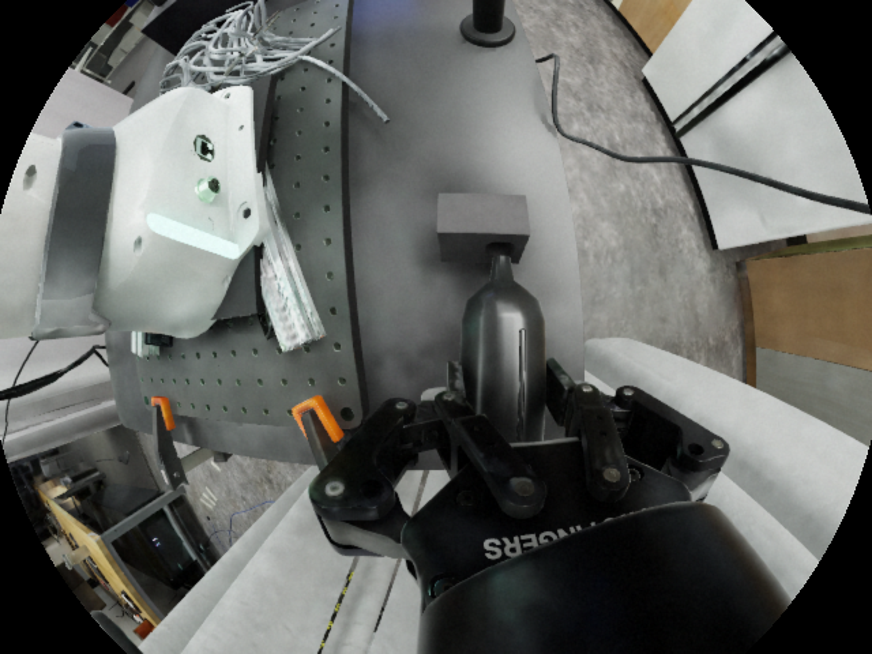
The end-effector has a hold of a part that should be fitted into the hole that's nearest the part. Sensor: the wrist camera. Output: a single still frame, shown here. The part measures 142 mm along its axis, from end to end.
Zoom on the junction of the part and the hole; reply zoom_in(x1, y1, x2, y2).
zoom_in(420, 210, 580, 370)
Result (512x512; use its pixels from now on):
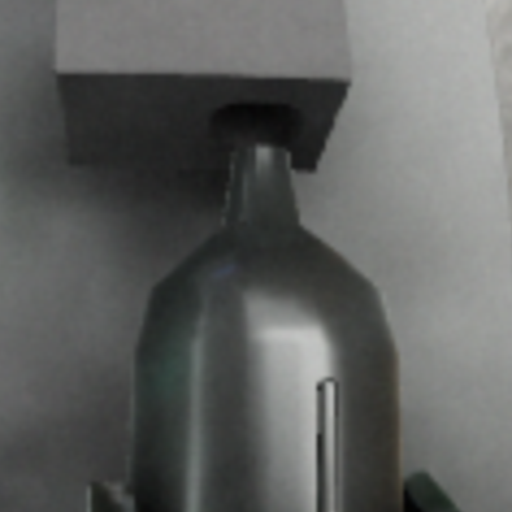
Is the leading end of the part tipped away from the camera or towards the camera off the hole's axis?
towards
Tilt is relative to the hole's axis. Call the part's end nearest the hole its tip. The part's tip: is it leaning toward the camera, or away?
toward
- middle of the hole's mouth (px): (256, 125)
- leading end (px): (260, 153)
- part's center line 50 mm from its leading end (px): (262, 436)
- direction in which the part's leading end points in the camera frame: [0.02, -1.00, 0.09]
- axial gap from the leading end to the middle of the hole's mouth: 5.8 mm
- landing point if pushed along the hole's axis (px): (258, 125)
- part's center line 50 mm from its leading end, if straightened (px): (268, 431)
